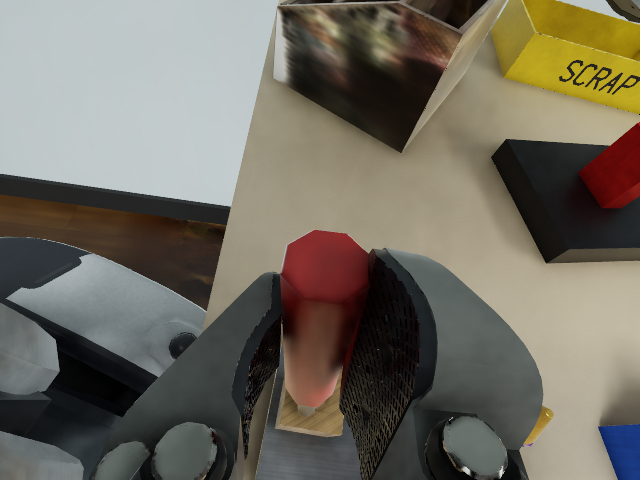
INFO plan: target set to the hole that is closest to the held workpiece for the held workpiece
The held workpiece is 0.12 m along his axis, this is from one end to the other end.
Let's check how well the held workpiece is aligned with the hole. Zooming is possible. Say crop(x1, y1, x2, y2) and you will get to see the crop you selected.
crop(260, 350, 360, 450)
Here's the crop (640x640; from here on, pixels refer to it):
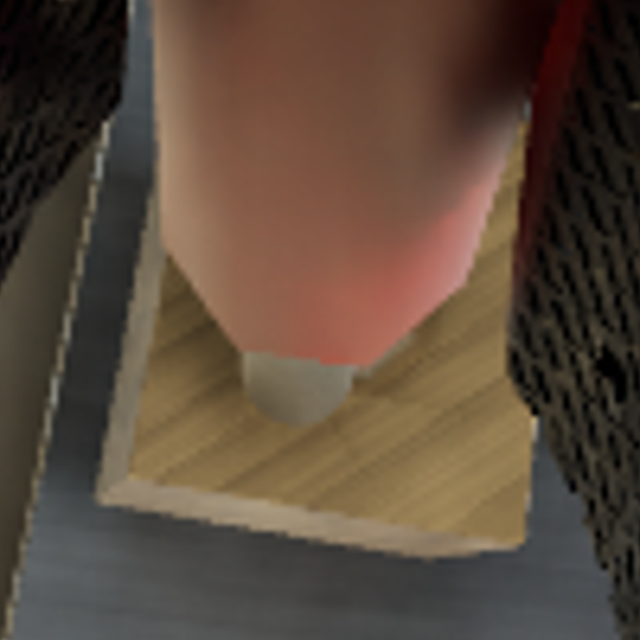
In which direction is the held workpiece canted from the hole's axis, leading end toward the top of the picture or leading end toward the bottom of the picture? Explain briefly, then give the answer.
Leading end at (297, 364)
50 mm back along its center line: (328, 148)
If it were straight, that would be at (431, 271)
The difference has a component of 122.3 px toward the top of the picture
At about 19.14 px/mm, that's 122.3 / 19.14 = 6.4 mm
Its tail end leans asin(6.4 / 50) = 7° that way, so its leading end points toward the bottom of the picture
Answer: down
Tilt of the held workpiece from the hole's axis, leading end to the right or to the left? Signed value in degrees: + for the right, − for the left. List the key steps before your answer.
Leading end at (297, 364)
50 mm back along its center line: (328, 148)
If it were straight, that would be at (431, 271)
The difference has a component of 100.5 px to the left
At about 17.55 px/mm, that's 100.5 / 17.55 = 5.7 mm
Its tail end leans asin(5.7 / 50) = 7° that way, so its leading end points to the right
Answer: 7
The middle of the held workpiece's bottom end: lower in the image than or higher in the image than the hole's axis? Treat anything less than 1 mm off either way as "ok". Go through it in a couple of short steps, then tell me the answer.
Leading end at (297, 364), hole at (356, 292)
Gap along the axis ≈ 1.9 mm
Pushed straight in, it lands at (293, 367)
Its miss has a component of 76.9 px toward the bottom of the picture
Scale that way ≈ 14.45 px/mm
Offset = 76.9 / 14.45 = 5.3 mm
Answer: lower
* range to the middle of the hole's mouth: 18.3 cm
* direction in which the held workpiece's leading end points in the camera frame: [-0.07, 0.63, 0.77]
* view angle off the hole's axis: 12 deg
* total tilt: 10 deg
